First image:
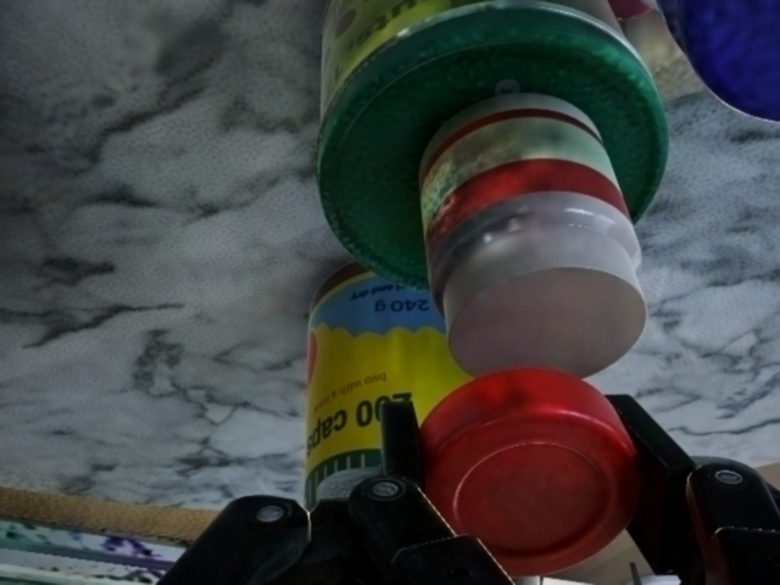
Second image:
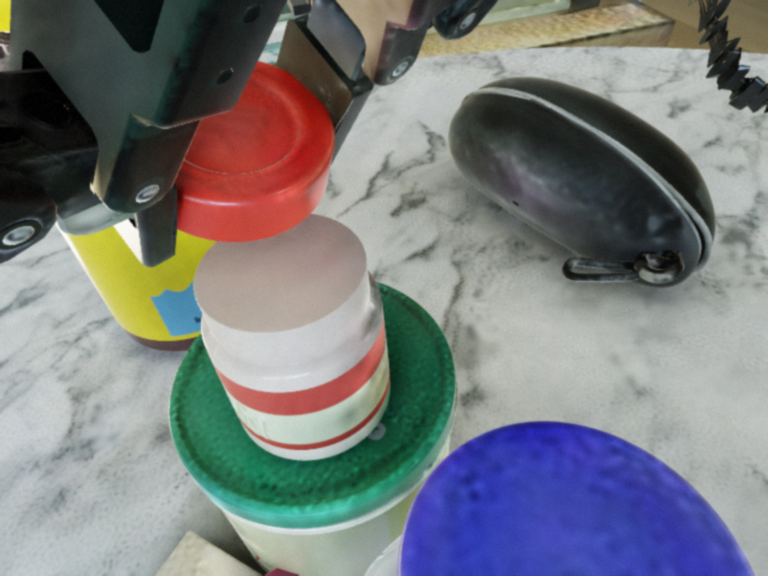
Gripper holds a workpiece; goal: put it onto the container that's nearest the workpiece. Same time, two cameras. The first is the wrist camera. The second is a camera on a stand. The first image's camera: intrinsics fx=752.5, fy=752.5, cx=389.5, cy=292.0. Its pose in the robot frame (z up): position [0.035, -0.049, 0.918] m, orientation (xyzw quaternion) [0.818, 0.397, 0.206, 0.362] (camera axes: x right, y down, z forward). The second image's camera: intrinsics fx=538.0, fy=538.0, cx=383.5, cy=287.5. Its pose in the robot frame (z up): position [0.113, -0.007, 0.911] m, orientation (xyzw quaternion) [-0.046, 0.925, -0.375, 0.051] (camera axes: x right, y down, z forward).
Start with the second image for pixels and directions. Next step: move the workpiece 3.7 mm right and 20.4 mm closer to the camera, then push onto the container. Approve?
Not yet. Tilt the workpiece's back end 9.5° left and 17.8° farther from the camera, pivoting on its leading end. Then make that move, and guide it straight on.
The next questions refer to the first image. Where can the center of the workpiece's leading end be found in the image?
(517, 454)
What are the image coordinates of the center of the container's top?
(547, 334)
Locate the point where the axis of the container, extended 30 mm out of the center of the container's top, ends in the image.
(579, 471)
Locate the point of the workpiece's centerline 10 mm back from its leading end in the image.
(526, 489)
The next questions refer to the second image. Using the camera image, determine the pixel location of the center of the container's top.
(280, 265)
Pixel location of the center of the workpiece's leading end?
(234, 165)
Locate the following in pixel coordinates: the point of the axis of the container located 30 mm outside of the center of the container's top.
(248, 150)
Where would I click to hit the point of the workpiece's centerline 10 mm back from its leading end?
(232, 133)
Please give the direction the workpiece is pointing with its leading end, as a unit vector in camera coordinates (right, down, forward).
[-0.20, 0.50, 0.84]
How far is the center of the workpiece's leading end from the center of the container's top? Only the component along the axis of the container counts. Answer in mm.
15.7 mm
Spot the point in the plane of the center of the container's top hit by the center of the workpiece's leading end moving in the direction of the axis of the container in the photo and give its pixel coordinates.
(250, 218)
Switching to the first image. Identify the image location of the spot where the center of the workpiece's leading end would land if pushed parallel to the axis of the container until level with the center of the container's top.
(505, 390)
